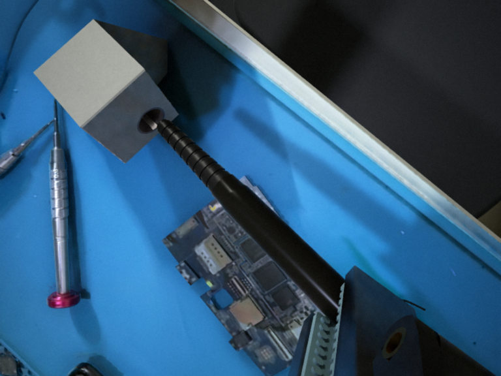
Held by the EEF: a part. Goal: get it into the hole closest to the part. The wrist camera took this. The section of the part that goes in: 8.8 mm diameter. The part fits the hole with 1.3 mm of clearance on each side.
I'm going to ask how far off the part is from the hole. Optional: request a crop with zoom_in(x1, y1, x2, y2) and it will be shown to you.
zoom_in(110, 70, 220, 180)
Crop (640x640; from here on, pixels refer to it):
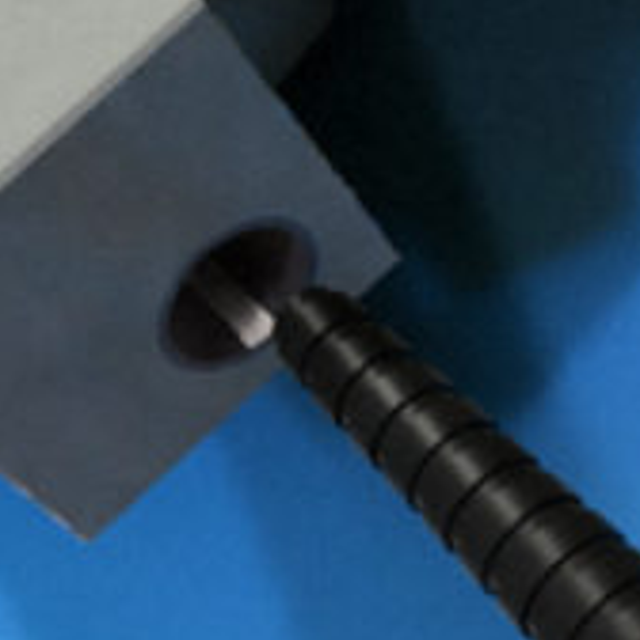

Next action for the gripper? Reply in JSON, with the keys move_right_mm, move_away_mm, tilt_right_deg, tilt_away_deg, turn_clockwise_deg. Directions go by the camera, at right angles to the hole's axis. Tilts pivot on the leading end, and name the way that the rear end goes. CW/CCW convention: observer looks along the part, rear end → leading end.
{"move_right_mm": -2.1, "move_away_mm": 2.6, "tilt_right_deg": -1, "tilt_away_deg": -4, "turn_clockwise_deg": 0}
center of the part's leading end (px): (300, 314)
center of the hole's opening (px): (239, 295)
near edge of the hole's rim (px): (201, 257)
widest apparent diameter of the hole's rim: 166 px
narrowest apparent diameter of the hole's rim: 102 px
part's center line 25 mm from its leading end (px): (543, 555)
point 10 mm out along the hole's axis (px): (324, 383)
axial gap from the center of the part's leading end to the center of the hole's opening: 6.5 mm
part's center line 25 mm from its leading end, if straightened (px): (531, 550)
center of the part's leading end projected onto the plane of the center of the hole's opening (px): (244, 257)
